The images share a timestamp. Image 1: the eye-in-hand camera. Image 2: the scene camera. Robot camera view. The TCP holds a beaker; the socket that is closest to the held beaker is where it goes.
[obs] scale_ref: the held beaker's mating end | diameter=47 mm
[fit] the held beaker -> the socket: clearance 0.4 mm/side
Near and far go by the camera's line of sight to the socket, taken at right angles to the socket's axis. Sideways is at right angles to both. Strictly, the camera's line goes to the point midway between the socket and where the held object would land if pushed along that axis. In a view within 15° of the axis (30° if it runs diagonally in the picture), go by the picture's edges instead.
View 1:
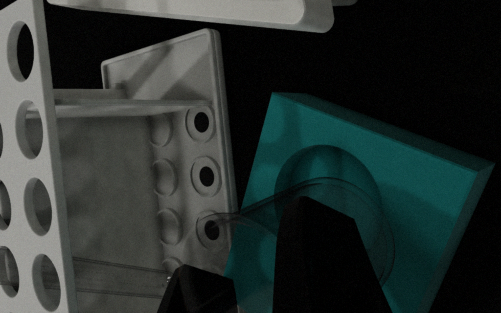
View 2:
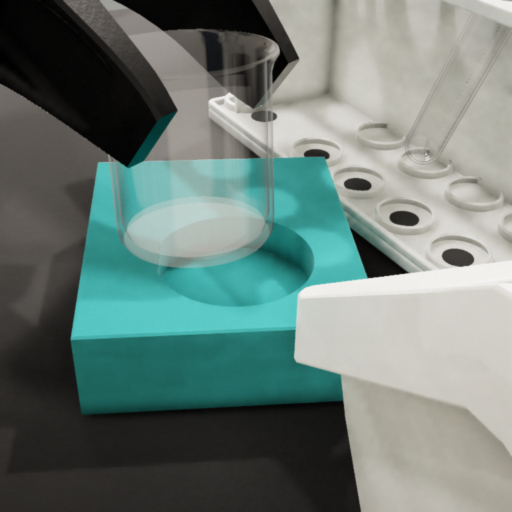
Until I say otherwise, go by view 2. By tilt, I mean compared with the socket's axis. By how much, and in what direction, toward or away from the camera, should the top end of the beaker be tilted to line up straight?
6° toward the camera
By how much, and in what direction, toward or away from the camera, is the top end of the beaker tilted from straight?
6° away from the camera
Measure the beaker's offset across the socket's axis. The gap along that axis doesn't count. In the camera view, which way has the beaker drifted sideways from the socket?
To the left
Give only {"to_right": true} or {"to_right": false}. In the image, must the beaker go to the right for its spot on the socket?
{"to_right": true}
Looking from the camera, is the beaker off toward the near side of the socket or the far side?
Far side
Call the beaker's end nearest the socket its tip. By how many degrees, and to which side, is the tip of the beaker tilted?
2° to the right
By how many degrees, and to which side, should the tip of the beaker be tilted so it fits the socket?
2° to the left
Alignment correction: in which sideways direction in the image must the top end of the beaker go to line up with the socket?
Right
